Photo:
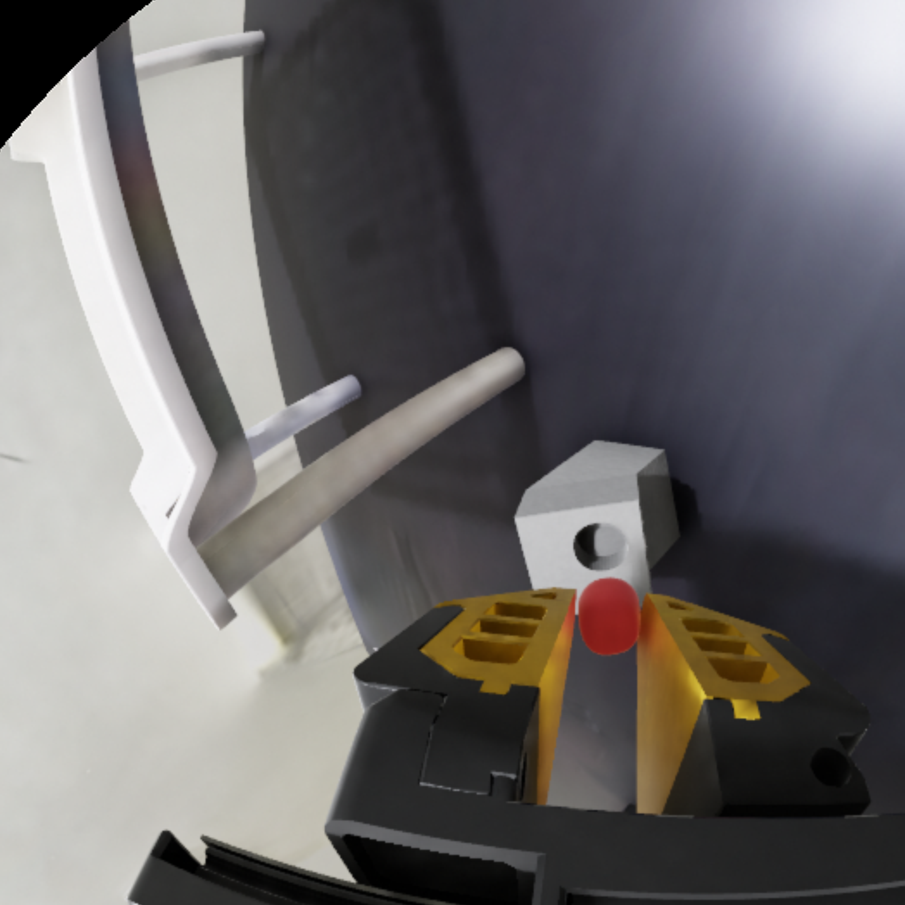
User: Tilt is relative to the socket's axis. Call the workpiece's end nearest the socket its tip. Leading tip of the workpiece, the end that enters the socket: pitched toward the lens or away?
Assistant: Away
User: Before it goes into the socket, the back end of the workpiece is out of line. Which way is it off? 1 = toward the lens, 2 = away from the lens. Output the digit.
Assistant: 1
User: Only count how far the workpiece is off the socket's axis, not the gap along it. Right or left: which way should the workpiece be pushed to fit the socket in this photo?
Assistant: It should be pushed to the left.
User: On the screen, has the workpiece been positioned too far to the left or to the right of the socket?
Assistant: It has been positioned too far to the right.
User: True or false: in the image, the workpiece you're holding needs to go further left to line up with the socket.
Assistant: True
